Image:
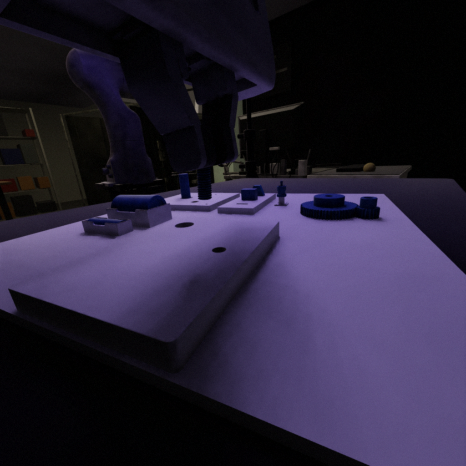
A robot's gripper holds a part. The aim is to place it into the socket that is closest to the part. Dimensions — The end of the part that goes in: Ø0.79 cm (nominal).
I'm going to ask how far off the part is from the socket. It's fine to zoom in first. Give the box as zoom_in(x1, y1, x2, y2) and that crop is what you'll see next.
zoom_in(130, 150, 280, 300)
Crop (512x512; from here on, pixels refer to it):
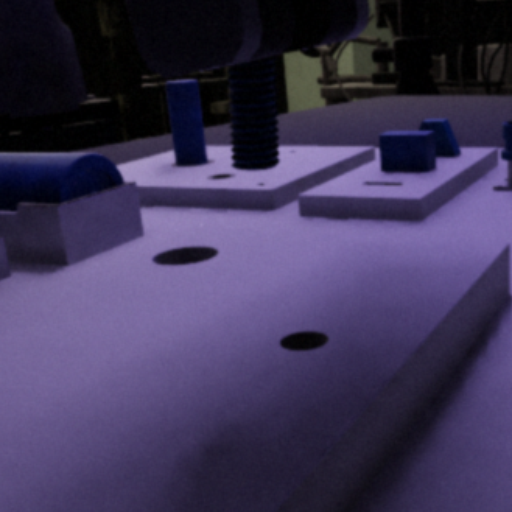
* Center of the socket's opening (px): (304, 340)
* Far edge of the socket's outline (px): (302, 331)
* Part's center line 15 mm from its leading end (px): (252, 72)
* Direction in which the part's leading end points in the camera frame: [-0.01, 0.93, 0.37]
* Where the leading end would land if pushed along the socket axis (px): (274, 353)
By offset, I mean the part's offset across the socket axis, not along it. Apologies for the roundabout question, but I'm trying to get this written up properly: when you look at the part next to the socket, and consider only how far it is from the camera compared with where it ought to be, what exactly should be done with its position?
Move it farther from the camera
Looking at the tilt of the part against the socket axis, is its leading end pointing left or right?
Left
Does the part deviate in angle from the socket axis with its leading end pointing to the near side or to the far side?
Far side
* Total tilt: 5 degrees
